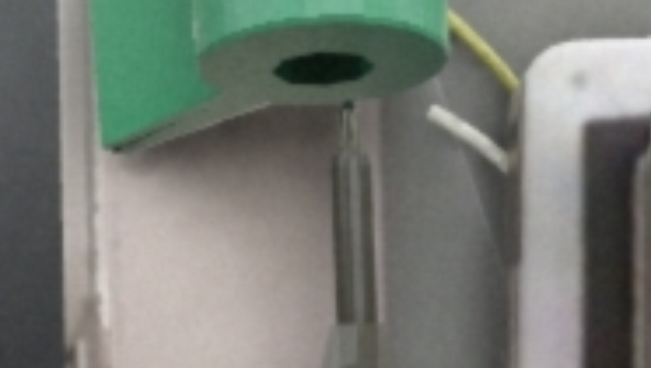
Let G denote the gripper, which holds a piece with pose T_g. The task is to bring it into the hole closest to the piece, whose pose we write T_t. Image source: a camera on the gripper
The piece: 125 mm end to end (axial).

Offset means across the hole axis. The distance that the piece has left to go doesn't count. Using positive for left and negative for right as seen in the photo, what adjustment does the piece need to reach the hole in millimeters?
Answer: +3.0 mm
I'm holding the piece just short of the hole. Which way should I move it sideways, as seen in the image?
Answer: Left.
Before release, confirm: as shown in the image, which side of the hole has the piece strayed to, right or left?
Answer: Right
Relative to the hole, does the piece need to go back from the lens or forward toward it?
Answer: Forward toward the lens, 3.4 mm.
